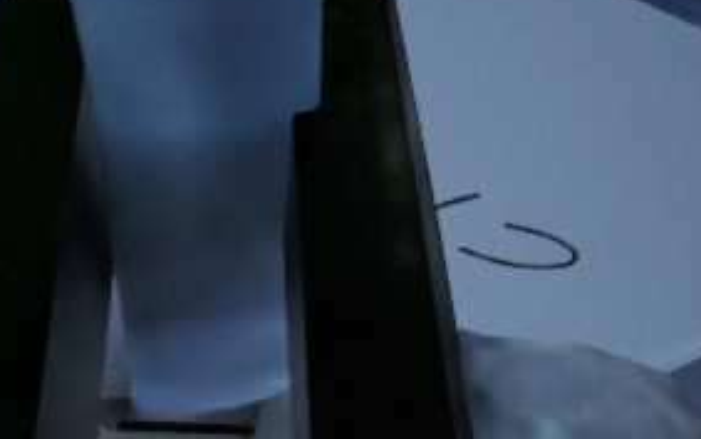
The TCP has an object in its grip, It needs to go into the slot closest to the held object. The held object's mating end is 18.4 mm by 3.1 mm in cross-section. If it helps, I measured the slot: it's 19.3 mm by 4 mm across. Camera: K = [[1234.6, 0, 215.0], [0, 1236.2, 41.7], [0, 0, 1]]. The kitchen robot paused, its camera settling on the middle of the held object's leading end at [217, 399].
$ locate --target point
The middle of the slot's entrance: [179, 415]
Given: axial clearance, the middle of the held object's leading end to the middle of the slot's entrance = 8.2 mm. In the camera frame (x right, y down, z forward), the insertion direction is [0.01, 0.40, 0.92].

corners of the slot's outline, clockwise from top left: [100, 395], [259, 401], [259, 436], [98, 429]
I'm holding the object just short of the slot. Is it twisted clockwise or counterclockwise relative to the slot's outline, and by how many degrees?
Counterclockwise, 12 degrees.
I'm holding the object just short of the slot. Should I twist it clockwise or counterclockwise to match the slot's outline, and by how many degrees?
Clockwise, 12 degrees.
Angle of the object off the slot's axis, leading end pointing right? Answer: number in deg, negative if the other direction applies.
0
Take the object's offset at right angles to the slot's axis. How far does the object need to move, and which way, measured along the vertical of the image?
0.8 mm toward the bottom
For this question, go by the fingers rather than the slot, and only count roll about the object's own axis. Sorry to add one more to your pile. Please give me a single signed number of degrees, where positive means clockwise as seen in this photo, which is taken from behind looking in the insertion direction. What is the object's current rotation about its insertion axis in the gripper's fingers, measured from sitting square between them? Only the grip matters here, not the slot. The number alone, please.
-10
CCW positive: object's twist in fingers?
+10°
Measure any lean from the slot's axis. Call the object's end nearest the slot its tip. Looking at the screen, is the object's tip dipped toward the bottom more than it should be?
Yes
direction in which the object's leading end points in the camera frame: [0.02, 0.47, 0.88]
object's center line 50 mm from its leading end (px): [206, 259]
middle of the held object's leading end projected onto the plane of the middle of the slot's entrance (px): [218, 408]
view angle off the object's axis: 12°
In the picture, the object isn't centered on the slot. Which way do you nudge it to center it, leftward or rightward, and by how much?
Leftward, 4.7 mm
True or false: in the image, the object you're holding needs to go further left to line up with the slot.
True
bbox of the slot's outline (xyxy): [98, 395, 259, 436]
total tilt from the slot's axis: 5°
